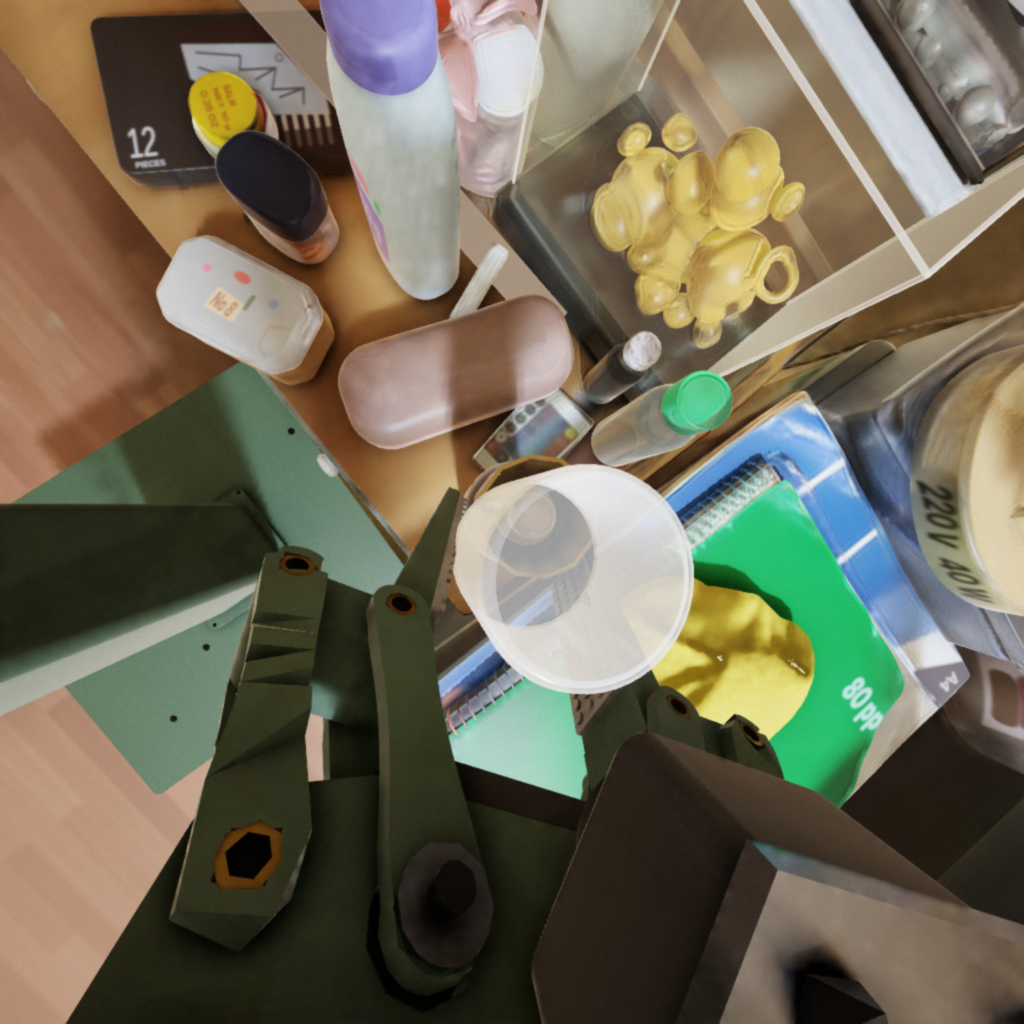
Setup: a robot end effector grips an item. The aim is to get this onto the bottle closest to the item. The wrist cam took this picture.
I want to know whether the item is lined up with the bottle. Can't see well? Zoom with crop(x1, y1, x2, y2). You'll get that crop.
crop(390, 390, 700, 700)
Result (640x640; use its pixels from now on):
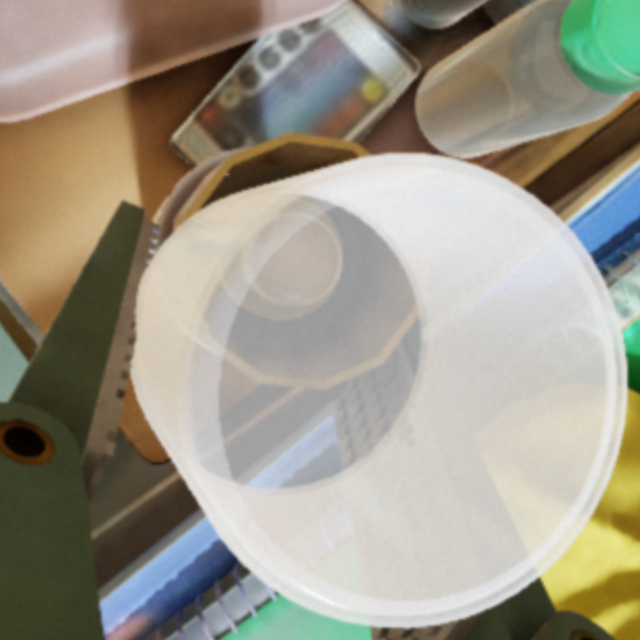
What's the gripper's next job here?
Tilt the item's tail end 5 deg to the left, pivoting on its leading end. Move the item 5 mm to the right and 12 mm toward the top of the picture. Then guide it straight on.
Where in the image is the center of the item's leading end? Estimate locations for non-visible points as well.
(282, 340)
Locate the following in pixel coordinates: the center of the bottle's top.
(306, 261)
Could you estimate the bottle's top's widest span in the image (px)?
257 px
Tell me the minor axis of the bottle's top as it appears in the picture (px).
247 px
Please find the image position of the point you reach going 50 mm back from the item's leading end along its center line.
(407, 387)
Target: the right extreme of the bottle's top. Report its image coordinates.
(431, 261)
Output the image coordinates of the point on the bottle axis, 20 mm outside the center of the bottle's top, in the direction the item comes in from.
(334, 266)
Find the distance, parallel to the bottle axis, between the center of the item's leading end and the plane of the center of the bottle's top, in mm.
Hard to tell when looking along the axis: probably 0 to 15 mm. A side view would help.
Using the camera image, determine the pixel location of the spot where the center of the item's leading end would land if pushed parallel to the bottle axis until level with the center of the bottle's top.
(278, 337)
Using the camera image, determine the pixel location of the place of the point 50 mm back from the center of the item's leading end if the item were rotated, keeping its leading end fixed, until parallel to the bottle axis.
(365, 400)
